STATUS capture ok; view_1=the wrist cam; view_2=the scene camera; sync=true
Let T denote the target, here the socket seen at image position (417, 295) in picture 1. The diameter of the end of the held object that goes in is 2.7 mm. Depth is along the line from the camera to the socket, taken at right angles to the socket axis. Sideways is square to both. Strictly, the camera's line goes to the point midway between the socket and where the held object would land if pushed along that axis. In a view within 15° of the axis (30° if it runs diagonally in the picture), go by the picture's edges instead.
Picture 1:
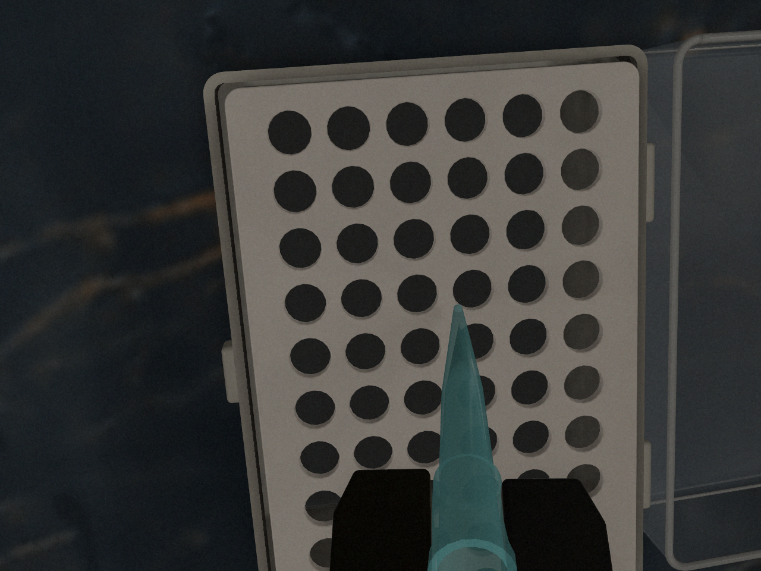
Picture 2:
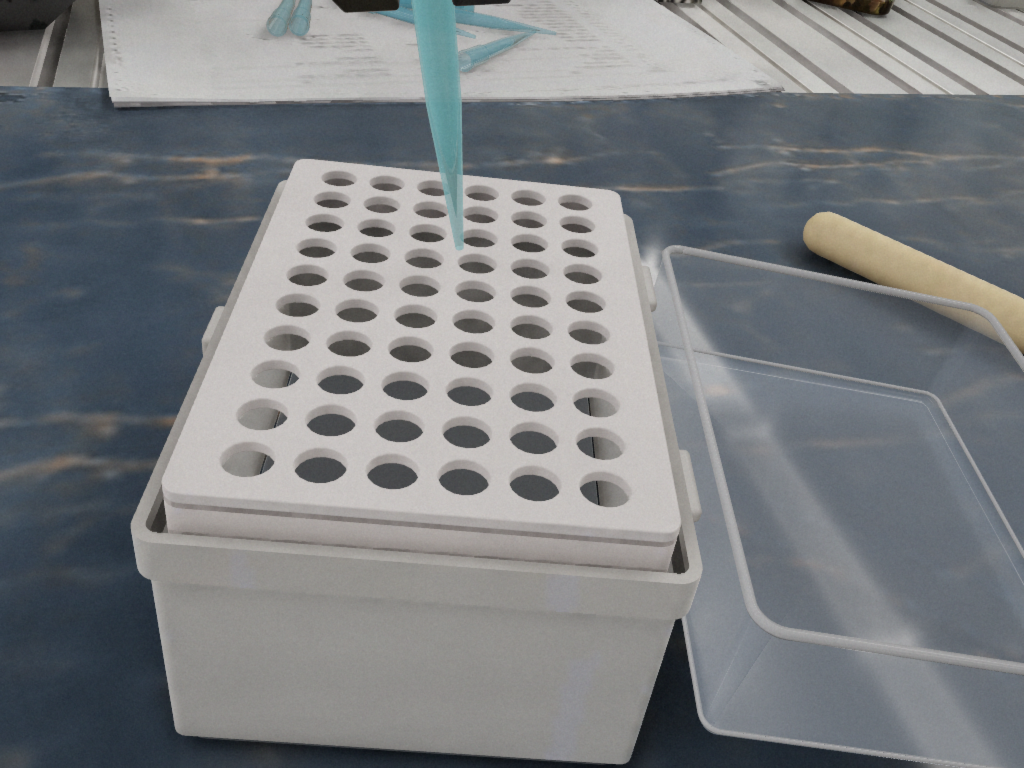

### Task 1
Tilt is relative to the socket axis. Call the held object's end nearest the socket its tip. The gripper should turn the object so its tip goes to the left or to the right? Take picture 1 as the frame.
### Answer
So the tip goes to the left.
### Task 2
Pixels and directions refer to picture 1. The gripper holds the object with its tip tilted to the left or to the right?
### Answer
The tip is tilted to the right.
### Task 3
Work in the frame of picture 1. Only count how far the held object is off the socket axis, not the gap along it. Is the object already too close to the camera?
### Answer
No
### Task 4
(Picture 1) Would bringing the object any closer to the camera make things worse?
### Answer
No
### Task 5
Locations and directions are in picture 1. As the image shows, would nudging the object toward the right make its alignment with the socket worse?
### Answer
Yes
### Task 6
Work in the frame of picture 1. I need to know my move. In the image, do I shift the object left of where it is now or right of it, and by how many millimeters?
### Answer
Left of it, 5 mm
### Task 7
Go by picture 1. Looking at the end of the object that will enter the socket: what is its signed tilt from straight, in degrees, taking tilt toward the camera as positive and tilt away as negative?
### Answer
3.1°
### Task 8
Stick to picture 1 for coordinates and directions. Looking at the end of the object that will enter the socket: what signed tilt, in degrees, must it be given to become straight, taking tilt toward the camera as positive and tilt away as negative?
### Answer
-3.1°
